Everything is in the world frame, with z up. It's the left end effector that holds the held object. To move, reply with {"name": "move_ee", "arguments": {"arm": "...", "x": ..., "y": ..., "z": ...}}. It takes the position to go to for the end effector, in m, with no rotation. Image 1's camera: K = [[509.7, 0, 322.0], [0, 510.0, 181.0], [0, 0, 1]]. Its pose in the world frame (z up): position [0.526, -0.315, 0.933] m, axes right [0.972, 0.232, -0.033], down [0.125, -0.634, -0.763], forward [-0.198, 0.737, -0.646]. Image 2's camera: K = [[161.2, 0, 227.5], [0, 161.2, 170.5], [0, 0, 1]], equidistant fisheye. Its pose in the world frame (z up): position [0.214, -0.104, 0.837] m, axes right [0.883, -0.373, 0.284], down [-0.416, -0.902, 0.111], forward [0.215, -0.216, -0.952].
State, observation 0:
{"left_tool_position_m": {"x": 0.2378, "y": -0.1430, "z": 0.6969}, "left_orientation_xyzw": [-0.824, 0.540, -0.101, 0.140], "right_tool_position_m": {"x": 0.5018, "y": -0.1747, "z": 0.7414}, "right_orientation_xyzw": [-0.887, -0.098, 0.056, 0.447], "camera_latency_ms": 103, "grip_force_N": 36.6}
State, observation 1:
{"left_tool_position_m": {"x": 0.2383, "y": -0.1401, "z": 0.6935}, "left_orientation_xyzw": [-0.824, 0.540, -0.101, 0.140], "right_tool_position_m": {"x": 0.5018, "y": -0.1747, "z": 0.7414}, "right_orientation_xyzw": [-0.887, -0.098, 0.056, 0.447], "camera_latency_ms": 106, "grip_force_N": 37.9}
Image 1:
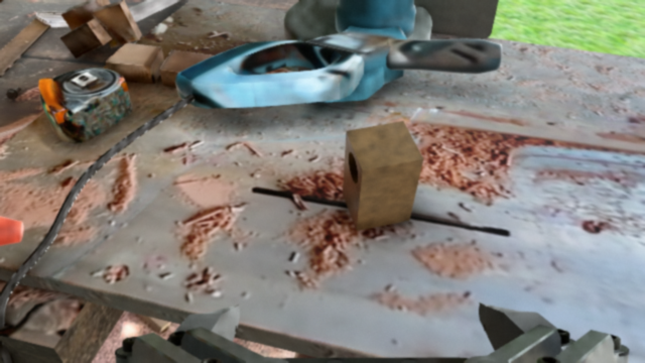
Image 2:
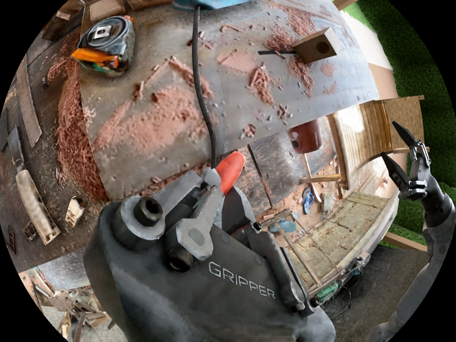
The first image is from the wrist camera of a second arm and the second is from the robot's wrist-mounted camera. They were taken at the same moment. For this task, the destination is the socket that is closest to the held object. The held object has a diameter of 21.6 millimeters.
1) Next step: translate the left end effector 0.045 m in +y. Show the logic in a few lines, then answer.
Now at {"x": 0.2383, "y": -0.1401, "z": 0.6935}
Move by {"x": 0.0000, "y": 0.0450, "z": 0.0000}
x: 0.2383 + 0.0000 = 0.2383
y: -0.1401 + 0.0450 = -0.0951
z: 0.6935 + 0.0000 = 0.6935
So: {"name": "move_ee", "arguments": {"arm": "left", "x": 0.2383, "y": -0.0951, "z": 0.6935}}
